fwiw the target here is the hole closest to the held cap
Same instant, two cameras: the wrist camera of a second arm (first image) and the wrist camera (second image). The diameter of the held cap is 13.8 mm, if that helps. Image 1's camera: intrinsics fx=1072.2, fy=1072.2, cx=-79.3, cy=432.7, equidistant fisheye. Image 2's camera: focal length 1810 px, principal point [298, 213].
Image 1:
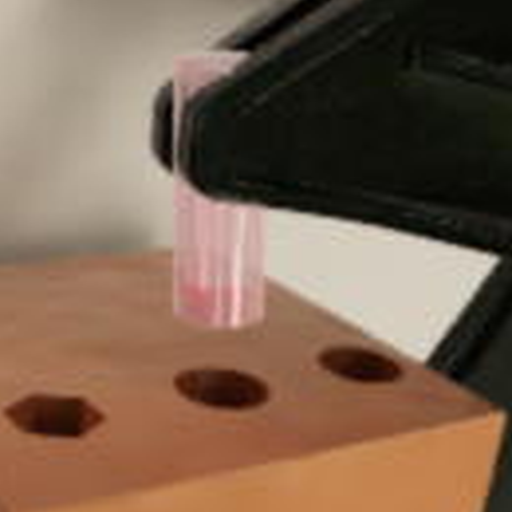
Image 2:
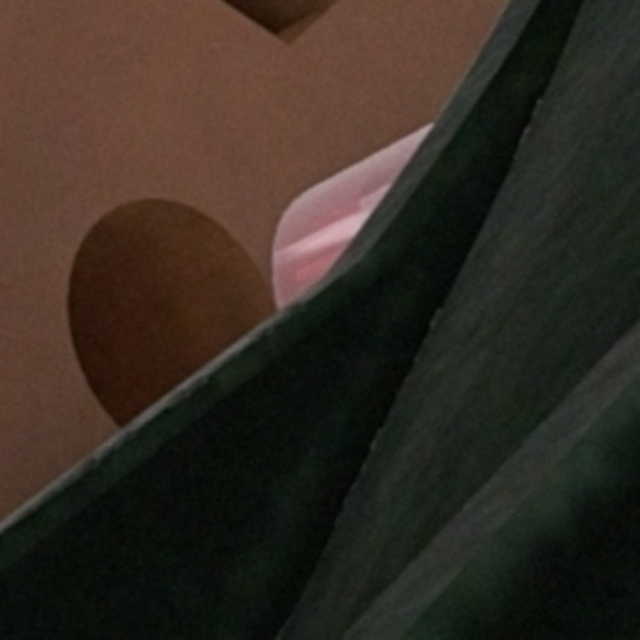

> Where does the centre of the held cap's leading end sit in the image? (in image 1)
[218, 311]
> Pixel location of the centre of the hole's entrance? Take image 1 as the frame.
[222, 387]
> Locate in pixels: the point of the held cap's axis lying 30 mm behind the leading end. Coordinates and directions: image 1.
[218, 117]
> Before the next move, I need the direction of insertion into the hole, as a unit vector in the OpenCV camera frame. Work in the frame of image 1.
[0.01, 0.89, 0.45]
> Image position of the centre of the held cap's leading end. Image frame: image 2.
[367, 308]
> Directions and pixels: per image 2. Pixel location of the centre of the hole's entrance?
[180, 328]
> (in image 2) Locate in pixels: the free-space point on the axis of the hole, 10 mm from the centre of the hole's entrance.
[300, 276]
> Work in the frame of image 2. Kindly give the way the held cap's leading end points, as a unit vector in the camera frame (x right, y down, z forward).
[-0.69, 0.38, 0.62]
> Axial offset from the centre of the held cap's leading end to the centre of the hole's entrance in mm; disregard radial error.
11 mm
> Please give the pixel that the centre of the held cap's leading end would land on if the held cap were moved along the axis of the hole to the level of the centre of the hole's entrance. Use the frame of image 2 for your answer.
[230, 363]
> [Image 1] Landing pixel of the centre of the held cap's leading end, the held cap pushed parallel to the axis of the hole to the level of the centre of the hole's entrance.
[211, 377]
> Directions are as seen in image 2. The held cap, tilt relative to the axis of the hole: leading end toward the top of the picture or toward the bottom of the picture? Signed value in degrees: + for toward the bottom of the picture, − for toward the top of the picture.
+3
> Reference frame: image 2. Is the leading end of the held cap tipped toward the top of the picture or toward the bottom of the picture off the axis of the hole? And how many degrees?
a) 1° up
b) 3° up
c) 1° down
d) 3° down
d
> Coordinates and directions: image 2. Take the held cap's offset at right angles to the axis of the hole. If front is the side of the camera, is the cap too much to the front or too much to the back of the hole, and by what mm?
Too much to the back, 3 mm.
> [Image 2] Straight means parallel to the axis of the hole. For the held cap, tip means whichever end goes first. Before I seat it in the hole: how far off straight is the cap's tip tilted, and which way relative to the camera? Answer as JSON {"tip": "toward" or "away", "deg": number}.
{"tip": "toward", "deg": 4}
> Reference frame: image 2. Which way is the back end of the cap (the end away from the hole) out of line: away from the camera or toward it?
Away from the camera
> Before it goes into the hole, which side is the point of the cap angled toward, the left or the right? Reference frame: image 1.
It's angled toward the right.
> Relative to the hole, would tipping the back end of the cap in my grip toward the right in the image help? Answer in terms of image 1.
Yes
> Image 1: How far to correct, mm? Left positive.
-2 mm
